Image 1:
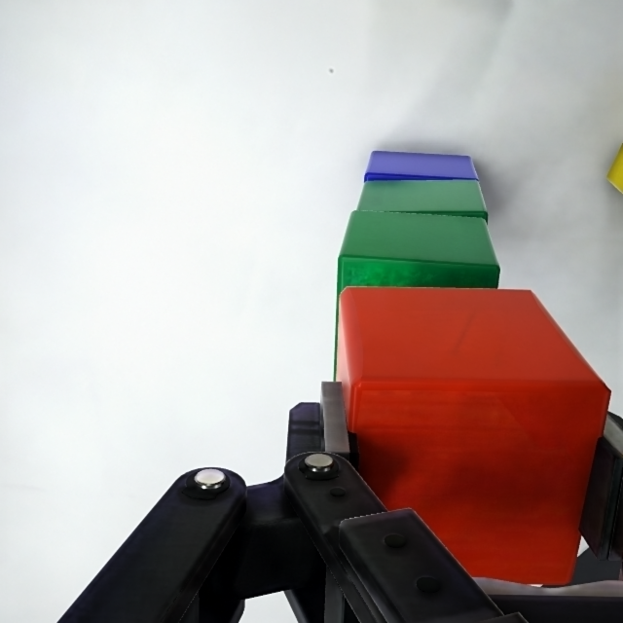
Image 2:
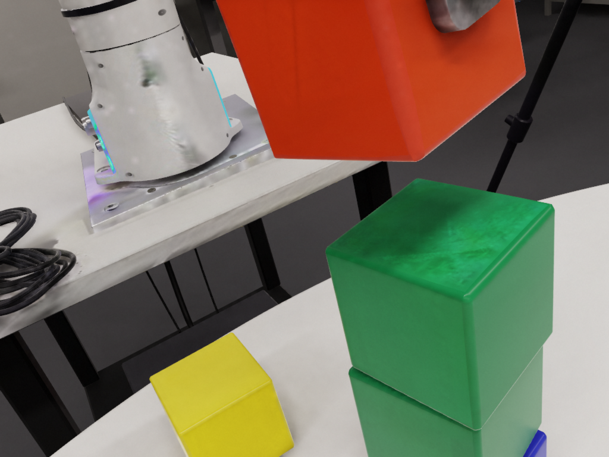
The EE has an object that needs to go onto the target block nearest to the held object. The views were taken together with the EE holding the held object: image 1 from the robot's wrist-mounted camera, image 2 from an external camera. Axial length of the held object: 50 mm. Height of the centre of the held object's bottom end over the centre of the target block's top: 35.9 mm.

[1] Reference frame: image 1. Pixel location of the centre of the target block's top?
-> (412, 334)
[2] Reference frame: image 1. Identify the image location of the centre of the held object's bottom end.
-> (429, 372)
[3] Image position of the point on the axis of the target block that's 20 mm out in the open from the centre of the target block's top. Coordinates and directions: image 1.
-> (412, 364)
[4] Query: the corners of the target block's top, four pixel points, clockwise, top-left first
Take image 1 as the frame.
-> (338, 255), (502, 266), (481, 408), (332, 395)
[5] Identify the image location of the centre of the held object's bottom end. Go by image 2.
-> (396, 119)
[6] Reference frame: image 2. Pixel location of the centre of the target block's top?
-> (436, 225)
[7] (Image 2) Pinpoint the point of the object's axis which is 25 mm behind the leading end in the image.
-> (370, 24)
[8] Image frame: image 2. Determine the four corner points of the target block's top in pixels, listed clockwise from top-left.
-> (321, 248), (415, 175), (556, 202), (466, 298)
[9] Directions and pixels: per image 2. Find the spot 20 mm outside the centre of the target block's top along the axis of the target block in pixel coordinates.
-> (430, 165)
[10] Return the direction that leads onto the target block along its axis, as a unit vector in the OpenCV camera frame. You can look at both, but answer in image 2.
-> [0.21, 0.84, 0.50]
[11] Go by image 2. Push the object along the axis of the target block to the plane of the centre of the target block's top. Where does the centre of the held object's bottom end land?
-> (412, 233)
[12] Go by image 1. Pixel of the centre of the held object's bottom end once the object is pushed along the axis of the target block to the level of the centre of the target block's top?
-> (427, 316)
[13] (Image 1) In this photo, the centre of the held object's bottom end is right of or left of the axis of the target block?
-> right
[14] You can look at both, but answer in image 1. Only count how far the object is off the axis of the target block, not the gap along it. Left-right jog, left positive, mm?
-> 4.8 mm
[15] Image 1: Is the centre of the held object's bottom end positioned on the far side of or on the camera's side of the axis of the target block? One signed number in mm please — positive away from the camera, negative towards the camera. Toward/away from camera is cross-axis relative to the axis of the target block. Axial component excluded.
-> -6.2
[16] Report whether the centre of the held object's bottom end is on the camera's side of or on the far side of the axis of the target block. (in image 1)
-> camera's side
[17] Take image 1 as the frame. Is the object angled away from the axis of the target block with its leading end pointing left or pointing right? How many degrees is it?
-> left, 8°
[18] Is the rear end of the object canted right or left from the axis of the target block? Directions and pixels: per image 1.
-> right
